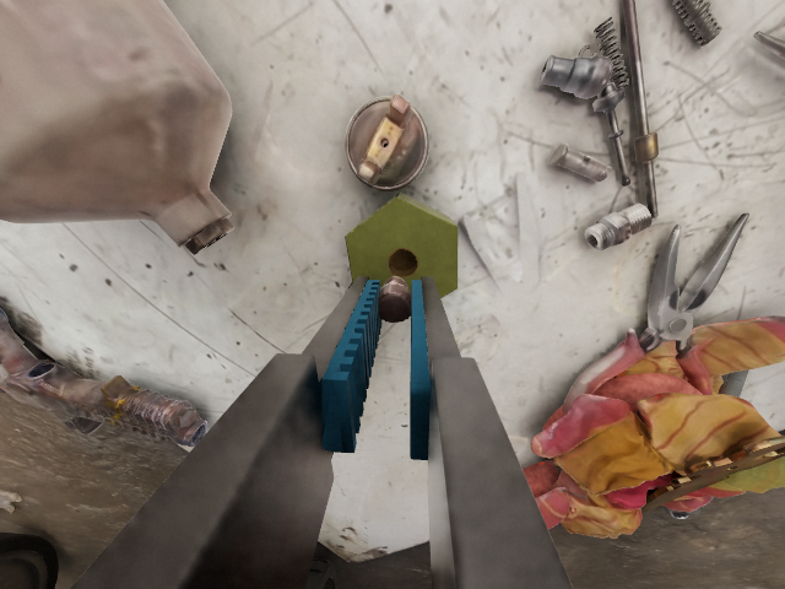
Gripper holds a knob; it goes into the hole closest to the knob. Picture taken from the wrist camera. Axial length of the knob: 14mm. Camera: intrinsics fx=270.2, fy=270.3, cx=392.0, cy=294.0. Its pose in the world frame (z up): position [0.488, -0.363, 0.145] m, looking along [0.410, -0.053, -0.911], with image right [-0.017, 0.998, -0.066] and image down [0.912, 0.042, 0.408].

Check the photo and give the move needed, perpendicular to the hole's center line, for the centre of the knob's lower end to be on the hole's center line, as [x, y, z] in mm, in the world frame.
[1.7, 1.5, 0.0]

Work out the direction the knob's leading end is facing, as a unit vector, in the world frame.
[-0.15, -0.01, -0.99]

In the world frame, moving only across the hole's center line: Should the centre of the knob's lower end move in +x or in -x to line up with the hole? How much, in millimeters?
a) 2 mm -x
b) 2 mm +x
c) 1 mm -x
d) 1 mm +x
b

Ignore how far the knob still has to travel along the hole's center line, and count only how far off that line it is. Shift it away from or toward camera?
Away

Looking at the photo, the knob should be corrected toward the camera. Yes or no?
No

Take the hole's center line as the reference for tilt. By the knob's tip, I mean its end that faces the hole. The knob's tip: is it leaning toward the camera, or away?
toward

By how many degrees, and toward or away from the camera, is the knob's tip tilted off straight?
9 degrees, toward the camera.

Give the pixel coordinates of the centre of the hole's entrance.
[402, 263]

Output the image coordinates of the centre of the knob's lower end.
[395, 284]

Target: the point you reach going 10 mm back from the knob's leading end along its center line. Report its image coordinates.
[394, 301]

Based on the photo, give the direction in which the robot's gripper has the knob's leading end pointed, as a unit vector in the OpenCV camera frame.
[0.06, -0.54, 0.84]

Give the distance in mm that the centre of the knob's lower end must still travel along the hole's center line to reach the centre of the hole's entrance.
30 mm

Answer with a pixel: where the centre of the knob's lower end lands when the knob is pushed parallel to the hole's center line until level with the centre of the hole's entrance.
[399, 259]

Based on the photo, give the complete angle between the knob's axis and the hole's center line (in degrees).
9°
